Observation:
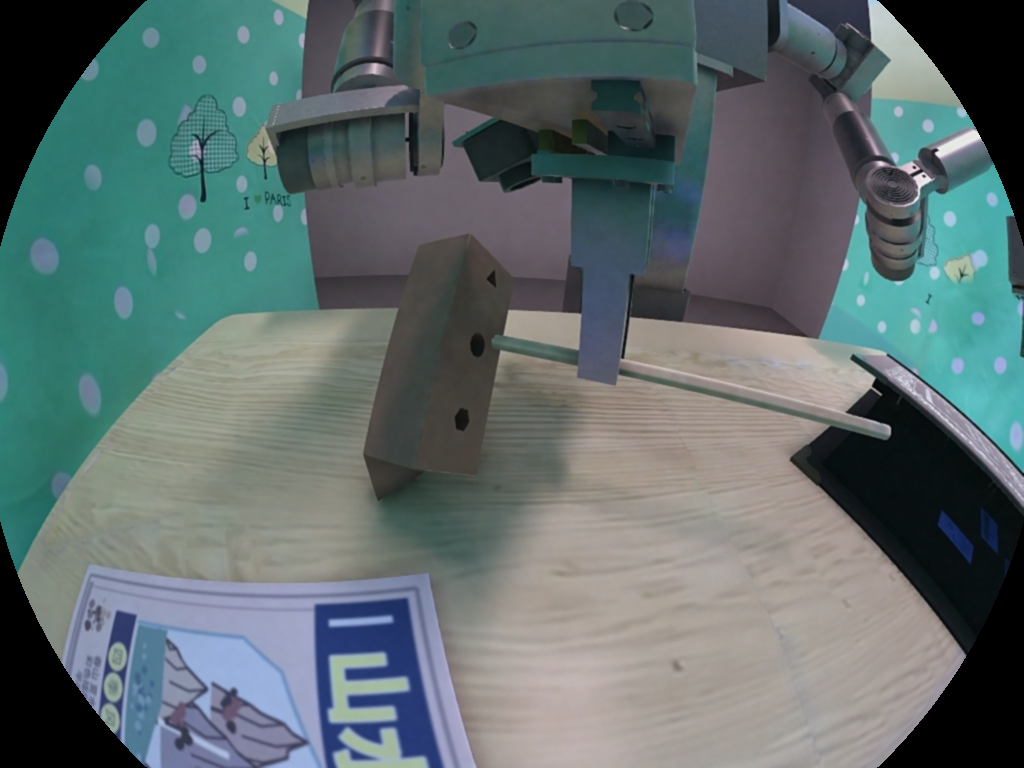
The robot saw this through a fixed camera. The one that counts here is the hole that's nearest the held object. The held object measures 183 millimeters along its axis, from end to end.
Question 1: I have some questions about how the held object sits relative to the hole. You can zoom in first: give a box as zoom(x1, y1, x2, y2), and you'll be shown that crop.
zoom(450, 290, 570, 410)
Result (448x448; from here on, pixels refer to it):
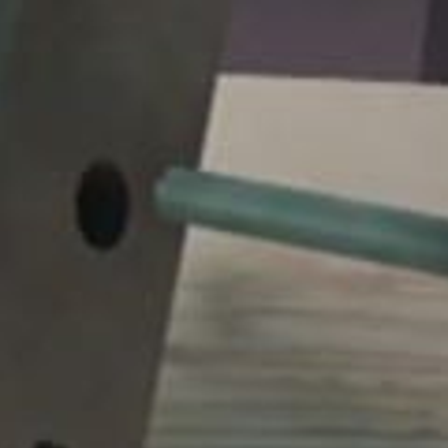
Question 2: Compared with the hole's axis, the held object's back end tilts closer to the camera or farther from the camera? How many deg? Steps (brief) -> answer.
If it were straight, the held object would be seen about 57° from end-on
It's seen about 66° from end-on
Its back end leans 66 - 57 = 9° farther from the camera, so its leading end points closer to the camera
So: Farther, 9°
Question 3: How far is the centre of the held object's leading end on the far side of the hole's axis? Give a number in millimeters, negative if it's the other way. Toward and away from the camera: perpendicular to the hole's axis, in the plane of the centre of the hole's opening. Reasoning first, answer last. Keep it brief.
Leading end at (164, 192), hole at (103, 205)
Gap along the axis ≈ 7.8 mm
Pushed straight in, it lands at (109, 192)
Its miss has a component of 6.0 px farther from the camera
Scale that way ≈ 4.82 px/mm
Offset = 6.0 / 4.82 = 1.2 mm
So: +1.2
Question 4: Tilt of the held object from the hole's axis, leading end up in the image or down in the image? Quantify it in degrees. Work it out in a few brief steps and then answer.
Leading end at (164, 192)
30 mm back along its center line: (411, 240)
If it were straight, that would be at (403, 192)
The difference has a component of 48.1 px down in the image
At about 9.29 px/mm, that's 48.1 / 9.29 = 5.2 mm
Its back end leans asin(5.2 / 30) = 10° that way, so its leading end points up in the image
So: Up, 10°
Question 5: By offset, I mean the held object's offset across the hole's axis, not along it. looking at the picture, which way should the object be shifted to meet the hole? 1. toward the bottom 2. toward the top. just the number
1
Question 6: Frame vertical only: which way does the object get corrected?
Toward the bottom
